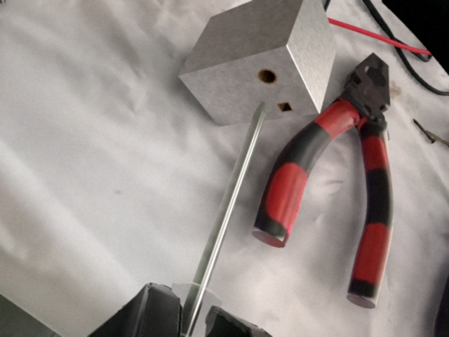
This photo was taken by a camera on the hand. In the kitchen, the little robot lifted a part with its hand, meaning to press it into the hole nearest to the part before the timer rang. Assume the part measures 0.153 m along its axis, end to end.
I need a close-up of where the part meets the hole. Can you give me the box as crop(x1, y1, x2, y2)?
crop(210, 40, 340, 170)
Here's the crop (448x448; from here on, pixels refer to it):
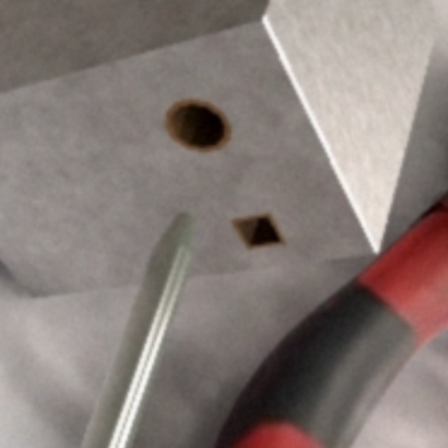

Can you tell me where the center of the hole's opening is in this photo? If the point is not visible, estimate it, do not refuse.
[197, 126]

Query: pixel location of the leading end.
[185, 219]

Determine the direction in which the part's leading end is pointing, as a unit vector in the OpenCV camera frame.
[0.31, -0.83, 0.46]

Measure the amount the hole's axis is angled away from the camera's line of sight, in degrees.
46

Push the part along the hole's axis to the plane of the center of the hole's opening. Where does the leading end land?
[223, 118]

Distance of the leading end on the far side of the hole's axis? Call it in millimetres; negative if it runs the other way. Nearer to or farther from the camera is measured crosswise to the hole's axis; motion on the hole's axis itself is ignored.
-3

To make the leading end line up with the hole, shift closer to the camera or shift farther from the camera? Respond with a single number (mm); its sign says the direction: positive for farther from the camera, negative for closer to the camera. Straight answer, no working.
+3
